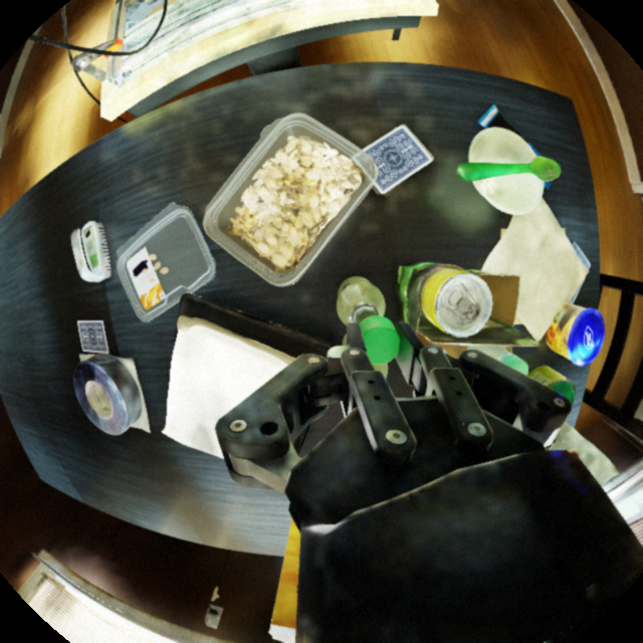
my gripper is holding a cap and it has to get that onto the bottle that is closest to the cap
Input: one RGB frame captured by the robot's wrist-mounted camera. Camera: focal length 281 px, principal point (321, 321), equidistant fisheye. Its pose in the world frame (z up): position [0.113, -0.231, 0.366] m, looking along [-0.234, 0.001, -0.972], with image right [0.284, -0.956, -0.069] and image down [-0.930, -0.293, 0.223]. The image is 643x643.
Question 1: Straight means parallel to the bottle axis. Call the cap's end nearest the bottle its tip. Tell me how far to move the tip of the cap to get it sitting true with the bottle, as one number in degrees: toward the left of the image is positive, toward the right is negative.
-4°
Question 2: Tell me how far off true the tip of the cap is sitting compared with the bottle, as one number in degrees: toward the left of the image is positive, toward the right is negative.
4°
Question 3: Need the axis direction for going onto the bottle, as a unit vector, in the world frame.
[0.00, 0.00, -1.00]
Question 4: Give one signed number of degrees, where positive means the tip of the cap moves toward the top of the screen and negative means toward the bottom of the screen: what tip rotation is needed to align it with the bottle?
-10
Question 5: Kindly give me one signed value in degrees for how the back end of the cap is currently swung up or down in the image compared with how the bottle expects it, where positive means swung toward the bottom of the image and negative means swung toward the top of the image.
+10°
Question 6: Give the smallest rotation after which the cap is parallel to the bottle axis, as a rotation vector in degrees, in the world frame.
[-6, 9, 0]
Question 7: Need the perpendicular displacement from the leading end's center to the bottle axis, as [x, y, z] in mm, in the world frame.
[-1.1, 1.2, 0.0]
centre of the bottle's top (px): (367, 322)
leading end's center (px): (374, 333)
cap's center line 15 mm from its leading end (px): (378, 344)
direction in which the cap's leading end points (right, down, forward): [0.00, -0.39, 0.92]
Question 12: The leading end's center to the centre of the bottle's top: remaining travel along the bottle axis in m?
Can't tell exactly when looking along the axis: roughly 0.0200 to 0.0430 m. A side view would help.
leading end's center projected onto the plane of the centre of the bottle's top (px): (369, 321)
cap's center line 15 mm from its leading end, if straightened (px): (377, 340)
